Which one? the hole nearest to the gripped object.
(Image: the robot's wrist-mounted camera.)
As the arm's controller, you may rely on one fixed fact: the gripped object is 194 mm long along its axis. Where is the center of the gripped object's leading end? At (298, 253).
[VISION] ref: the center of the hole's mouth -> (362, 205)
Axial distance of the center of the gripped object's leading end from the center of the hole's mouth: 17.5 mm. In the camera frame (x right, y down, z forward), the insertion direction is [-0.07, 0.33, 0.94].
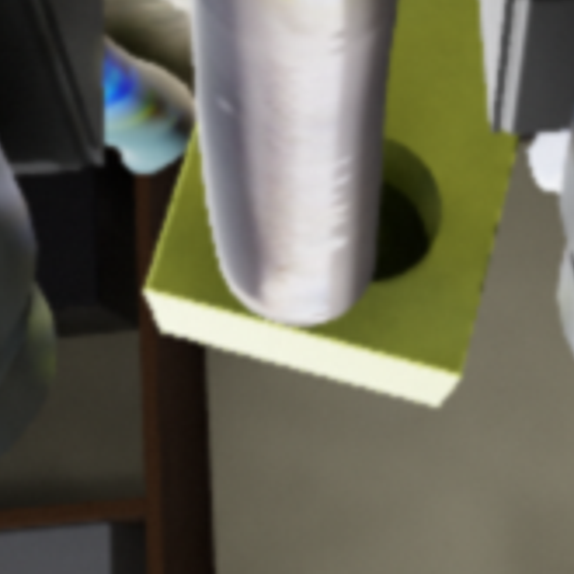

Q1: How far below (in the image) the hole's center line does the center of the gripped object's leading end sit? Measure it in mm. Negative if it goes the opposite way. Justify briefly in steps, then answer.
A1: Leading end at (298, 253), hole at (362, 205)
Gap along the axis ≈ 17.5 mm
Pushed straight in, it lands at (297, 277)
Its miss has a component of 73.6 px down in the image
Scale that way ≈ 7.84 px/mm
Offset = 73.6 / 7.84 = 9.4 mm
=> 9.4

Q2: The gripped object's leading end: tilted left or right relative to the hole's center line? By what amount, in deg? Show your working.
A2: Leading end at (298, 253)
50 mm back along its center line: (289, 75)
If it were straight, that would be at (302, 158)
The difference has a component of 15.7 px left
At about 10.77 px/mm, that's 15.7 / 10.77 = 1.5 mm
Its back end leans asin(1.5 / 50) = 2° that way, so its leading end points right
=> Right, 2°

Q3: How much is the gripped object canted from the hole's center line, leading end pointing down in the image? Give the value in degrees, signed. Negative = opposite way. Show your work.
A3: Leading end at (298, 253)
50 mm back along its center line: (289, 75)
If it were straight, that would be at (302, 158)
The difference has a component of 84.3 px up in the image
At about 10.47 px/mm, that's 84.3 / 10.47 = 8.1 mm
Its back end leans asin(8.1 / 50) = 9° that way, so its leading end points down in the image
=> 9
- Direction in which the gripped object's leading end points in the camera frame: [-0.04, 0.48, 0.88]
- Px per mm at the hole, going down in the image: 7.7
